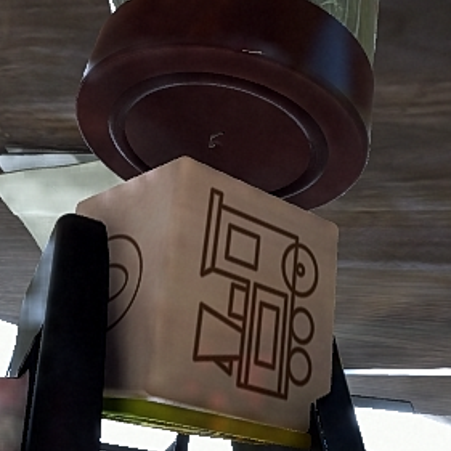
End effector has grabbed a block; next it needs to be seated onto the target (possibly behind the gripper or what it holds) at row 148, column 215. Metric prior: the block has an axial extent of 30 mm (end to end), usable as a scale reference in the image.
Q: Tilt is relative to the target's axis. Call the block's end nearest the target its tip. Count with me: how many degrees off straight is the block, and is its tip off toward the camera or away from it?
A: 9 degrees, toward the camera.

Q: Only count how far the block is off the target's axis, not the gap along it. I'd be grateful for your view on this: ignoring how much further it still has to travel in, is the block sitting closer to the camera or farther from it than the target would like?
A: farther

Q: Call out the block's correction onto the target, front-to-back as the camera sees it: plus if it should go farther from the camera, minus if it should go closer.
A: -3 mm

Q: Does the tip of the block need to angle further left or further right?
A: Further right

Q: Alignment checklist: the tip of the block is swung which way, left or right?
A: left

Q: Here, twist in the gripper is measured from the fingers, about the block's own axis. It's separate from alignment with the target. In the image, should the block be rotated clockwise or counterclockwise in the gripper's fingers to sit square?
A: counterclockwise
